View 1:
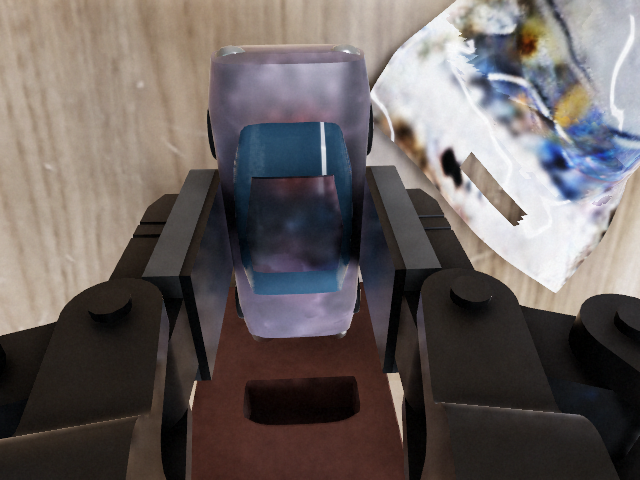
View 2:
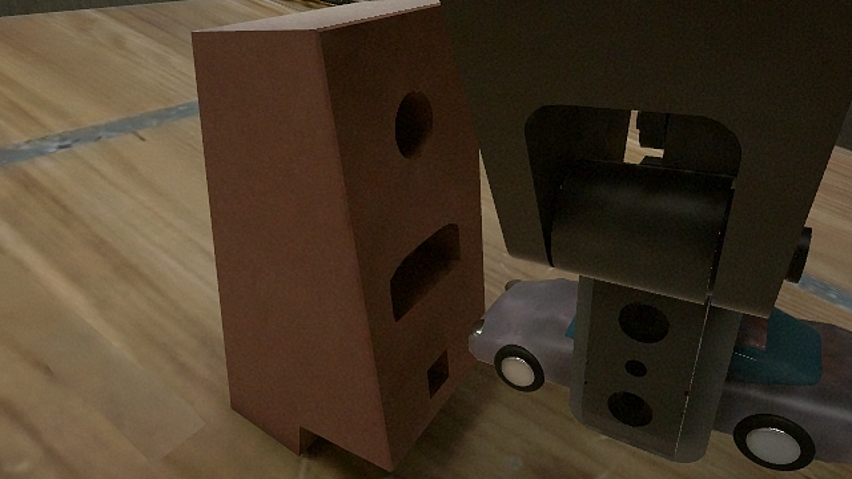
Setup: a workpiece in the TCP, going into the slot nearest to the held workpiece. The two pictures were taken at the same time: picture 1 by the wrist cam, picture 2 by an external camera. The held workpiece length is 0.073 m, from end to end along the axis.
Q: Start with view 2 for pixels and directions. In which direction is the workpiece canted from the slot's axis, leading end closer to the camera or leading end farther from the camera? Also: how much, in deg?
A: Farther, 2°
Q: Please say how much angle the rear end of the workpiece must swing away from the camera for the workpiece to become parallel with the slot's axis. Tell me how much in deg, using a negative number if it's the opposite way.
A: 2
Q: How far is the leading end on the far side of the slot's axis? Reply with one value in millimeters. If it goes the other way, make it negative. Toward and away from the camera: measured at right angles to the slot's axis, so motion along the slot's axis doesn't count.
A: 5.6
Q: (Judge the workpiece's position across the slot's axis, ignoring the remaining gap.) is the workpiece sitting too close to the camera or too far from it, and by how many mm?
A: too far from the camera, 5.6 mm
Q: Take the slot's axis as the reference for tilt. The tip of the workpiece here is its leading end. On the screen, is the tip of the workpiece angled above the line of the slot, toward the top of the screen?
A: No
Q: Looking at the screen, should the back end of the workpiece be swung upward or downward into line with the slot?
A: downward
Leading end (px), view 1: (299, 333)
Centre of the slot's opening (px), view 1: (301, 400)
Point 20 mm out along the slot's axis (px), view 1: (300, 348)
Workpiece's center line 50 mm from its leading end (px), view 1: (293, 165)
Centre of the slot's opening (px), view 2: (428, 265)
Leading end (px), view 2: (486, 313)
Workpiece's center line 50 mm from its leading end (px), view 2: (731, 370)
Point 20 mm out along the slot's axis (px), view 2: (504, 285)
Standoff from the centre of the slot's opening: 15.2 mm
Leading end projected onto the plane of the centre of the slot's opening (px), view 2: (431, 297)
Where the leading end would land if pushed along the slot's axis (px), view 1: (301, 371)
